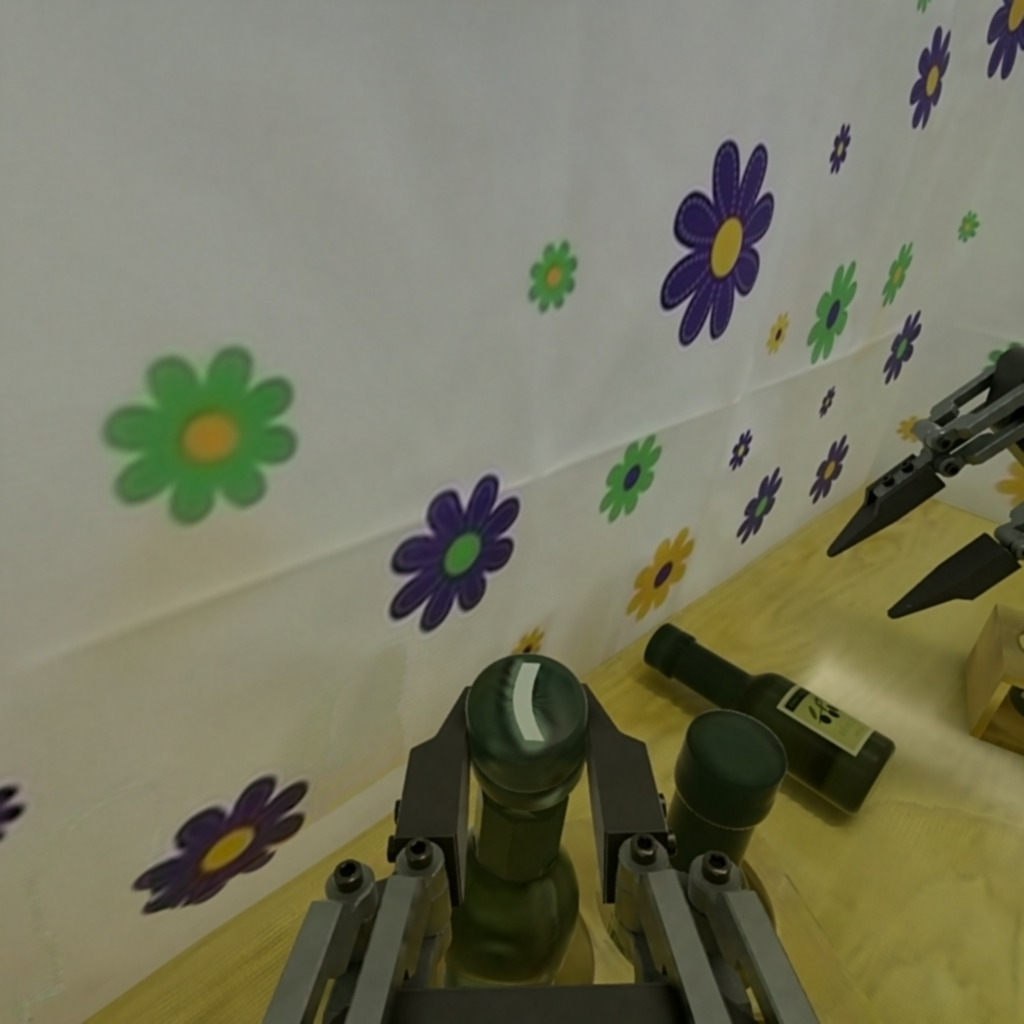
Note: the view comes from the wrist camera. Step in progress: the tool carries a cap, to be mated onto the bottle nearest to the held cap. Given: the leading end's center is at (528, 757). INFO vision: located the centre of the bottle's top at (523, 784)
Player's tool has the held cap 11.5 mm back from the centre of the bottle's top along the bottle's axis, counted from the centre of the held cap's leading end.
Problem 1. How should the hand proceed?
Tilt the cap's tail end 5° to the right and 13° away from the viewer, pivoting on its leading end. Then slide it straight on.

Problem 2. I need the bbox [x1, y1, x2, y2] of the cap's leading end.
[472, 708, 584, 813]

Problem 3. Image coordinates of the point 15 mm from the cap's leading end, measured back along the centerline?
(527, 729)

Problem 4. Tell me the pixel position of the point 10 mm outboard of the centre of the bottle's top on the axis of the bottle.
(527, 760)

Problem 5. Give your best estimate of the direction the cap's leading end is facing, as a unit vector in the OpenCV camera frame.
[0.03, 0.74, 0.67]

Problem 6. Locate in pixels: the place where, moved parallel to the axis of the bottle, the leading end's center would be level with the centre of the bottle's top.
(524, 785)
